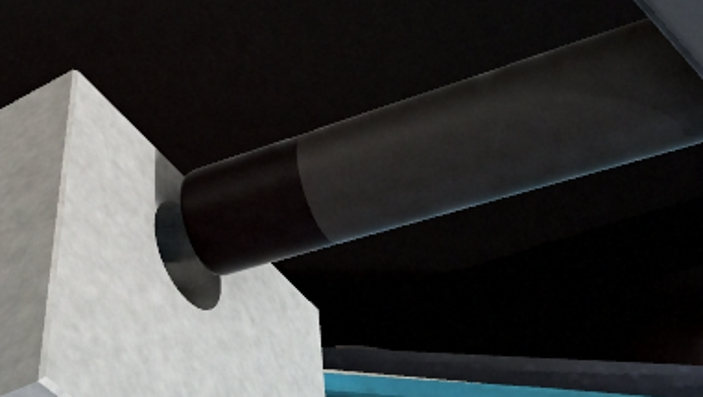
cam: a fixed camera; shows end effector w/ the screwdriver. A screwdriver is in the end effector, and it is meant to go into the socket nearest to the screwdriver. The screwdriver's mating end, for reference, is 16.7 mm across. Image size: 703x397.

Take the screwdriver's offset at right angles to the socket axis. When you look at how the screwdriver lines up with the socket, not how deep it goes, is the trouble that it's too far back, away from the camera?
Yes
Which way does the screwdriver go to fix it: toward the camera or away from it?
Toward the camera, 3.1 mm.
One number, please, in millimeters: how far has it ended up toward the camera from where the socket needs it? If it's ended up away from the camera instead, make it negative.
-3.1 mm
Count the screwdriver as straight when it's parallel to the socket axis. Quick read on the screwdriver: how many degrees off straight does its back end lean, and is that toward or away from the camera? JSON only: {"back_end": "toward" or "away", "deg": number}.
{"back_end": "away", "deg": 3.0}
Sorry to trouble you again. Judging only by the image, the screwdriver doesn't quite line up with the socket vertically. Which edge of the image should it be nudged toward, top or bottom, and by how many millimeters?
Bottom, 3.3 mm
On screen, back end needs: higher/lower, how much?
Higher, 6.3°
